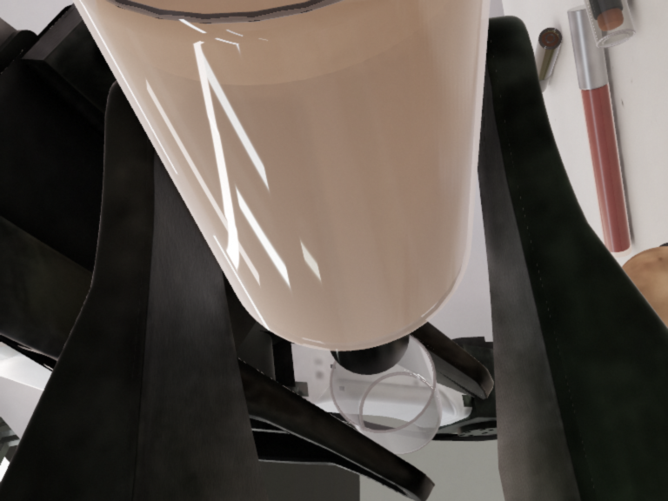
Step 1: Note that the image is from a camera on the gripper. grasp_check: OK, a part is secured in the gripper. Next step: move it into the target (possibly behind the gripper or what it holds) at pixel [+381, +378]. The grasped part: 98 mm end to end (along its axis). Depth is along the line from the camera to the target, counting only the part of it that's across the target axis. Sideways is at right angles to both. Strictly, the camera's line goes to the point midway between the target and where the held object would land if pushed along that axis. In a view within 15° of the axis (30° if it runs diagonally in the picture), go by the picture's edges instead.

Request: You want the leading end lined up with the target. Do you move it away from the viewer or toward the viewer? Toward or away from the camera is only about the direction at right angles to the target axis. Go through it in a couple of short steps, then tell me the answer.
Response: Leading end at (368, 338), target at (381, 378)
Gap along the axis ≈ 11.2 mm
Pushed straight in, it lands at (378, 357)
Its miss has a component of 19.8 px away from the viewer
Scale that way ≈ 4.48 px/mm
Offset = 19.8 / 4.48 = 4.4 mm
So: Toward
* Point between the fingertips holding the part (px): (331, 114)
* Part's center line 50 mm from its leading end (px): (337, 196)
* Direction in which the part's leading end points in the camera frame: [0.13, 0.50, 0.86]
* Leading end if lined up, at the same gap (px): (372, 360)
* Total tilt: 6°
